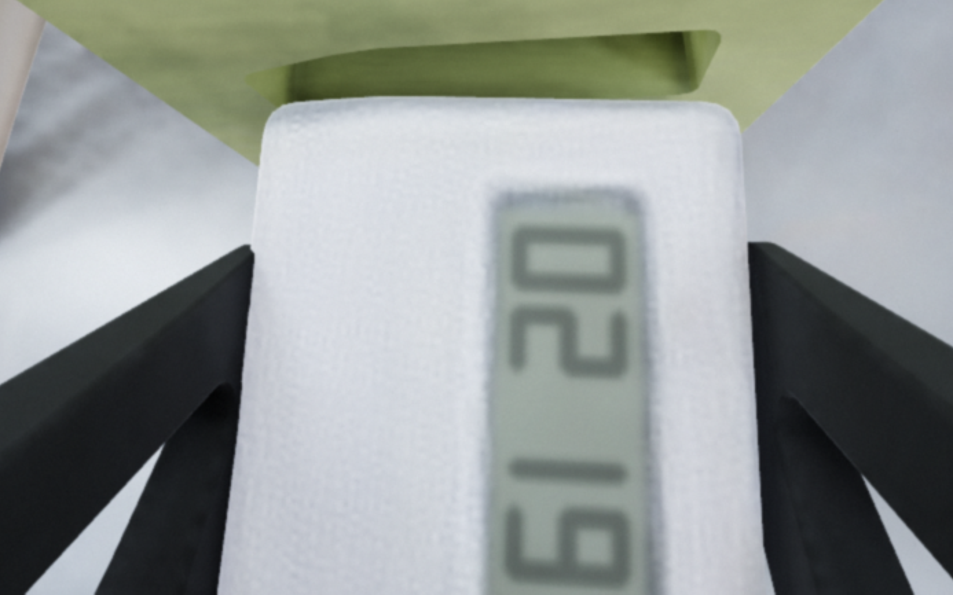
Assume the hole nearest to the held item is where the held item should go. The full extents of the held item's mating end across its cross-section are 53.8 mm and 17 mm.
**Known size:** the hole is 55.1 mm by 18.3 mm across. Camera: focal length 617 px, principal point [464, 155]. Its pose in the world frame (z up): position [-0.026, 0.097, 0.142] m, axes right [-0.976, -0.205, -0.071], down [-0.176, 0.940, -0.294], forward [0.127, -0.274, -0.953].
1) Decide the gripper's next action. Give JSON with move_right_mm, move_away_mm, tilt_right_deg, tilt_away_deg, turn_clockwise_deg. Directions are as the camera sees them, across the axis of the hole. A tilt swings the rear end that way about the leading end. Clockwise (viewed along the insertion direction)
{"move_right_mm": -1.9, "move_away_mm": -0.5, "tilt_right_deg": 4, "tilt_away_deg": -6, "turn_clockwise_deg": 0}
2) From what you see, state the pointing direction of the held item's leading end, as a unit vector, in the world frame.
[0.16, -0.98, 0.10]
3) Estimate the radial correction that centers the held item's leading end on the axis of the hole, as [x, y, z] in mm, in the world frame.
[1.8, 0.4, 0.5]
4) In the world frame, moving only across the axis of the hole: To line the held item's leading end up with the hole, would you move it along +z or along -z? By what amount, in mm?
+z, 0.5 mm
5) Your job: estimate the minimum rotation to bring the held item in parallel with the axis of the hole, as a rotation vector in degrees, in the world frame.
[6, 1, 4]
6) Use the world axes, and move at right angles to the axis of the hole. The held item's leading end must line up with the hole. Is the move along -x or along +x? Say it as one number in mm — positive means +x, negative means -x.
1.8
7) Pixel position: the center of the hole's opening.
[479, 77]
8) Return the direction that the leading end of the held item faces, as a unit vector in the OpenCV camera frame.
[0.04, -0.98, 0.20]
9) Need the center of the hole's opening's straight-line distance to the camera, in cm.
7.4 cm
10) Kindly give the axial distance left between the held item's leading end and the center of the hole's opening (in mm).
4.3 mm
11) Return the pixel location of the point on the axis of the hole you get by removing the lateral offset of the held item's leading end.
[481, 111]
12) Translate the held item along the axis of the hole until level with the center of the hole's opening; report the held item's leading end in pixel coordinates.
[495, 78]
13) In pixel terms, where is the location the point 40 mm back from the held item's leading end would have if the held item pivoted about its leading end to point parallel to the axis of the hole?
[515, 490]
